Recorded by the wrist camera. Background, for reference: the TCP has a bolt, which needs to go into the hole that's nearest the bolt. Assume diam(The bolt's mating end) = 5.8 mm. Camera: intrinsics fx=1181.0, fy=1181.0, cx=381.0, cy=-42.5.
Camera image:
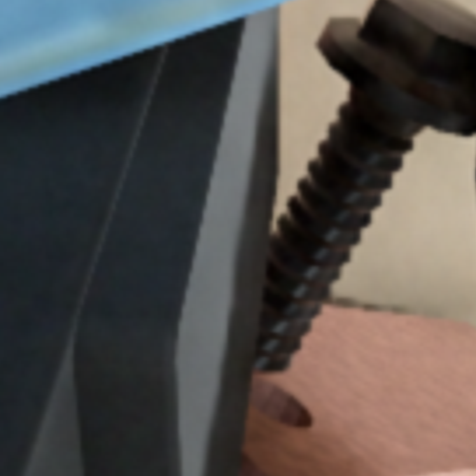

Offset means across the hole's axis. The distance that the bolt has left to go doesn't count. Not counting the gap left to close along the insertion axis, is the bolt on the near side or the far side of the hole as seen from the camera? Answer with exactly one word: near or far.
near

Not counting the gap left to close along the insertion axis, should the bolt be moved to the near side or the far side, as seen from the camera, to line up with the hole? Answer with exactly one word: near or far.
far

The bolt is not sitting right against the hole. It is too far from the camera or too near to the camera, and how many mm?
Too near to the camera, by 1.9 mm.

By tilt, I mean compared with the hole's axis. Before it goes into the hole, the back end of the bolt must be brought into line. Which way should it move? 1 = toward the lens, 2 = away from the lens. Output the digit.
2

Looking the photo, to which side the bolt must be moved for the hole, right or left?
Right
